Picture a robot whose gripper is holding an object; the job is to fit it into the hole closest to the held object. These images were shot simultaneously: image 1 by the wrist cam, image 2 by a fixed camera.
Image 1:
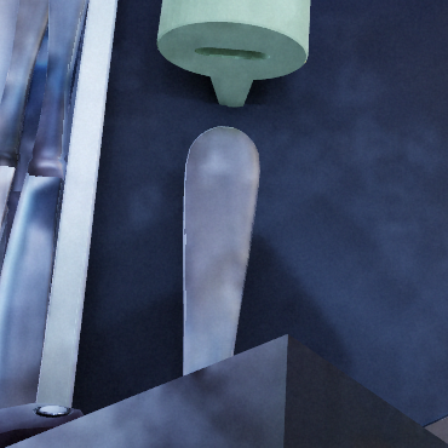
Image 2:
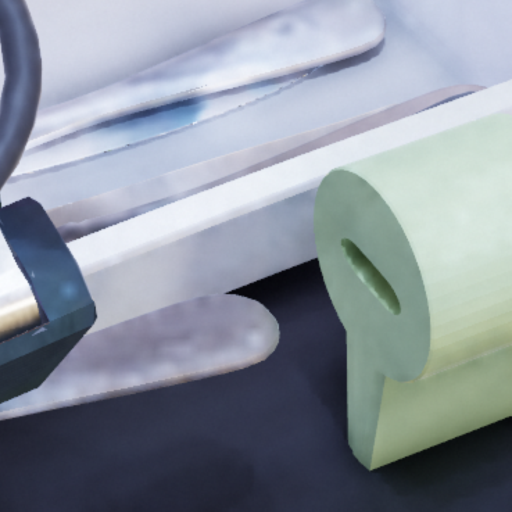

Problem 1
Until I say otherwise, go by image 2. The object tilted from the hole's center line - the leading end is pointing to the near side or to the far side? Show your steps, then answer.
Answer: Leading end at [272, 317]
30 mm back along its center line: [140, 354]
If it were straight, that would be at [139, 365]
The difference has a component of 4.5 px to the near side
At about 1.71 px/mm, that's 4.5 / 1.71 = 2.6 mm
Its back end leans asin(2.6 / 30) = 5° that way, so its leading end points to the far side
So: far side

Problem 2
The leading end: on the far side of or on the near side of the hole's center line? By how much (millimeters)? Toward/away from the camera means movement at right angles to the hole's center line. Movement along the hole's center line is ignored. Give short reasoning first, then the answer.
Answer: Image 2: leading end at [272, 317], hole at [370, 276]
Image 1: leading end at [226, 127], hole at [232, 53]
Let g be the gap along the axis, d the offset away from image 2's camera, and s the offset downward in image 2
s ≈ 1.1 mm
In image 2 it looks 21.1 mm out along the axis: 0.91 g + 0.42 d = 21.1
In image 1 it looks 0.1 mm across the axis (right is positive): -0.66 d + 0.75 s = 0.1
Solving: g = 22.7 mm, d = 1.1 mm
So: 1.1 mm to the far side

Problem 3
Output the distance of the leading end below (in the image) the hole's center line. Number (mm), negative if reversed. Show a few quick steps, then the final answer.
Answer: Leading end at [272, 317], hole at [370, 276]
Gap along the axis ≈ 22.8 mm
Pushed straight in, it lands at [370, 282]
Its miss has a component of 5.4 px toward the bottom of the picture
Scale that way ≈ 4.95 px/mm
Offset = 5.4 / 4.95 = 1.1 mm
So: 1.1

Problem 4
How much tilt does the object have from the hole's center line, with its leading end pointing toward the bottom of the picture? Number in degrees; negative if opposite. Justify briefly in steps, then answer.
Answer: Leading end at [272, 317]
30 mm back along its center line: [140, 354]
If it were straight, that would be at [139, 365]
The difference has a component of 10.2 px toward the top of the picture
At about 5.12 px/mm, that's 10.2 / 5.12 = 2.0 mm
Its back end leans asin(2.0 / 30) = 4° that way, so its leading end points toward the bottom of the picture
So: 4
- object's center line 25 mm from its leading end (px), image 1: [219, 211]
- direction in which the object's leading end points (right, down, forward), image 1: [0.05, -0.88, 0.47]
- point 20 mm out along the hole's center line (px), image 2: [284, 307]
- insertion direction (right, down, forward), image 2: [0.89, -0.31, 0.33]
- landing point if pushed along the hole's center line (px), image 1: [232, 55]
